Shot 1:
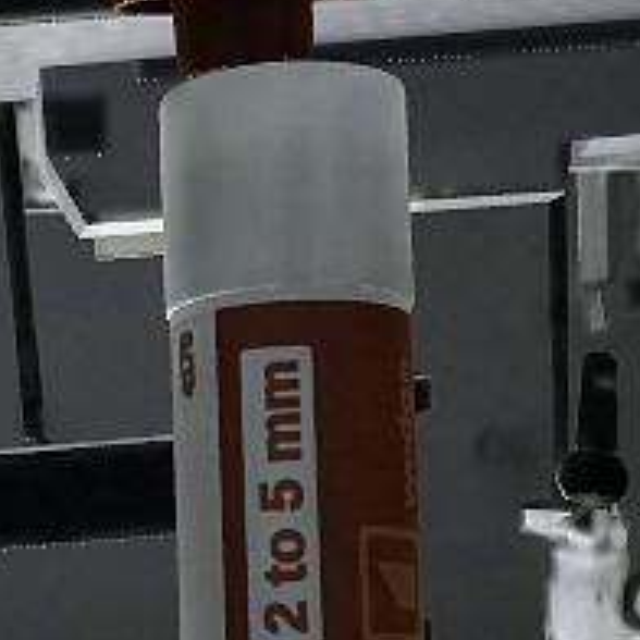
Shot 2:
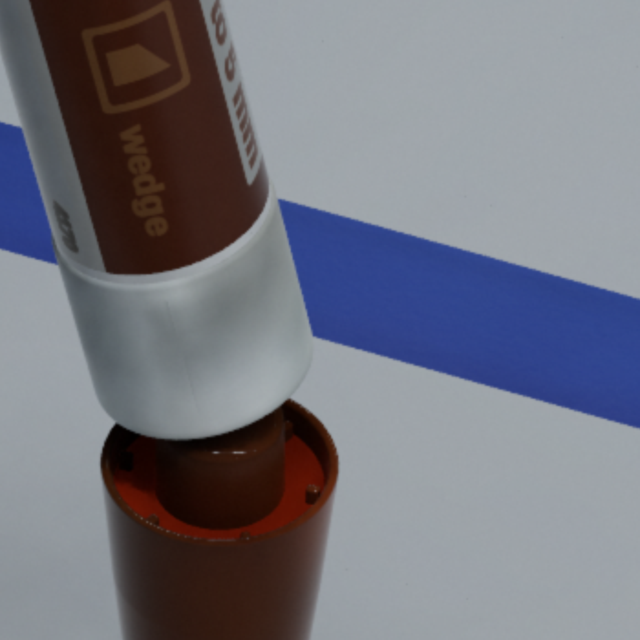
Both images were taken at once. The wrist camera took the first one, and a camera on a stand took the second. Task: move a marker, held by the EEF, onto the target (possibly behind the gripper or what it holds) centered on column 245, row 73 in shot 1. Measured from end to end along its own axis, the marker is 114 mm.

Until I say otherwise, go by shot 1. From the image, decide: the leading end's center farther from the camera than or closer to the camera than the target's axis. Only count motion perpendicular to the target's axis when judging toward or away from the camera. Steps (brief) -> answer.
Shot 1: leading end at [281, 96], target at [245, 73]
Shot 2: leading end at [204, 367], target at [221, 412]
Let g be the gap along the axis, d the offset away from shot 1's camera, and s the offset to the right in shot 1
s ≈ 2.5 mm
In shot 1 it looks 1.9 mm out along the axis: 1.0 g + 0.07 d = 1.9
In shot 2 it looks -1.4 mm across the axis (right is positive): 0.96 d + 0.29 s = -1.4
Solving: g = 2.1 mm, d = -2.2 mm
So: closer
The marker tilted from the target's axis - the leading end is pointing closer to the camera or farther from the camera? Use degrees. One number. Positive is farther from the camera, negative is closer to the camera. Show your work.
If it were straight, the marker would be seen about 86° from end-on
It's seen about 73° from end-on
Its back end leans 86 - 73 = 13° closer to the camera, so its leading end points farther from the camera
So: 13
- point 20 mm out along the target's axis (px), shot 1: [261, 344]
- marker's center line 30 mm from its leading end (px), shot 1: [295, 504]
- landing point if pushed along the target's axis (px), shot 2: [204, 386]
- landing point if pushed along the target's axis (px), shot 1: [279, 68]
